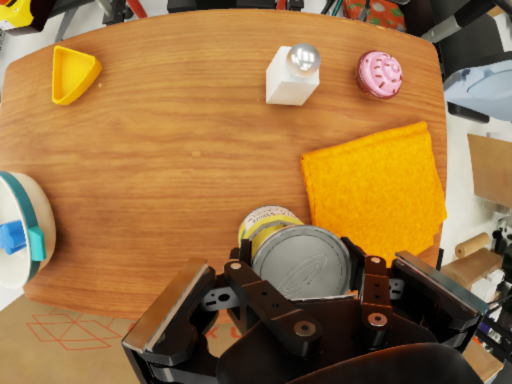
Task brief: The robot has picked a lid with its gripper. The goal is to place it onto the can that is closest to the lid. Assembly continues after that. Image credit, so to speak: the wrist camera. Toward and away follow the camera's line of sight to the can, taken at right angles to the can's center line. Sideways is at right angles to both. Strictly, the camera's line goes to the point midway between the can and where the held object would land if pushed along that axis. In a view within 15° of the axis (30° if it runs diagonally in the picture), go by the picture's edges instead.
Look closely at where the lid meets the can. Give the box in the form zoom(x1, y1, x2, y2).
zoom(230, 160, 420, 350)
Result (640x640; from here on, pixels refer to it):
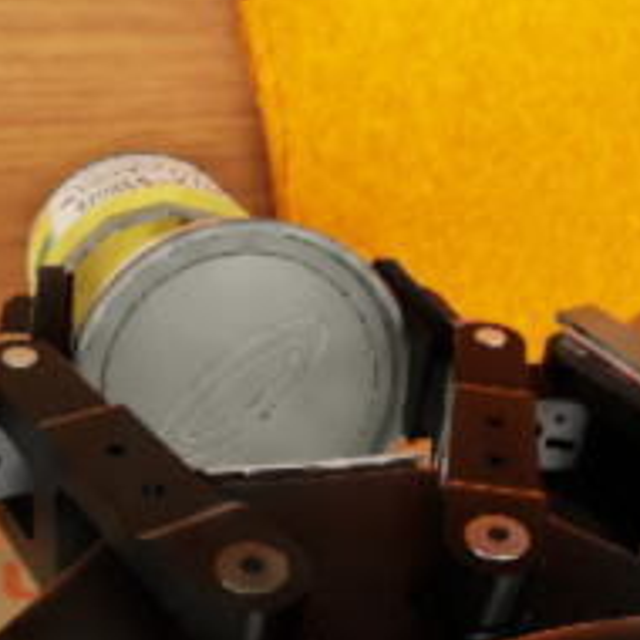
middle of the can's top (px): (167, 325)
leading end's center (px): (232, 376)
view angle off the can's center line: 24.9°
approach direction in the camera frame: [-0.08, -0.13, 0.99]
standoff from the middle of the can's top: 35 mm
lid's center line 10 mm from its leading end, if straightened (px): (246, 400)
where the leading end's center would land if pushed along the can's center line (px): (195, 311)

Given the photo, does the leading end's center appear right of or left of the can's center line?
right

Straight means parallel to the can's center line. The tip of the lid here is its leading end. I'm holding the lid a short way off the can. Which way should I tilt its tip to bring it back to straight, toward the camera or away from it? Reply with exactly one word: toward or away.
toward

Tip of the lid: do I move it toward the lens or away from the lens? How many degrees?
Toward the lens, 11.5°
